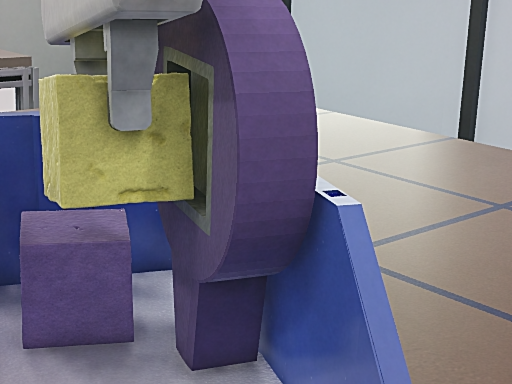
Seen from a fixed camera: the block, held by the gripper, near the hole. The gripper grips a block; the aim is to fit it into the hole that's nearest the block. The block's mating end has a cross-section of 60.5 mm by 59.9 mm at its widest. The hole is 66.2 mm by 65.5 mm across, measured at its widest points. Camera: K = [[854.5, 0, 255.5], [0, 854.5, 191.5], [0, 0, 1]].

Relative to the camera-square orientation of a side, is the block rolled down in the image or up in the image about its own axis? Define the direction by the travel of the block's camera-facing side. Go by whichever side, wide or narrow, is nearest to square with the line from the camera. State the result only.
Down

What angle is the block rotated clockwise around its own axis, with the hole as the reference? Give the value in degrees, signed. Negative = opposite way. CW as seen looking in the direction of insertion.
-10

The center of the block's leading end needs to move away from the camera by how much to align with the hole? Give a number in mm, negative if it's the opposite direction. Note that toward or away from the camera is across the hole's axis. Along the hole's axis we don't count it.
-13

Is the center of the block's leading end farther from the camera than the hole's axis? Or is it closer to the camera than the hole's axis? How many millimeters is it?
13 mm farther

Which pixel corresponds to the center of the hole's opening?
(185, 135)

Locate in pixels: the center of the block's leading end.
(175, 134)

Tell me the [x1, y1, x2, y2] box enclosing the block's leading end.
[157, 72, 195, 200]

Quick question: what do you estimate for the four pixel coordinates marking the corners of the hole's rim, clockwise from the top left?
(167, 59), (208, 78), (206, 220), (166, 183)

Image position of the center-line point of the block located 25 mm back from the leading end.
(126, 136)

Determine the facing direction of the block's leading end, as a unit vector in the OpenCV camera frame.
[0.93, -0.07, 0.36]

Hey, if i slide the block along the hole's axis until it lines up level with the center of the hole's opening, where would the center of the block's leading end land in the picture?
(177, 134)
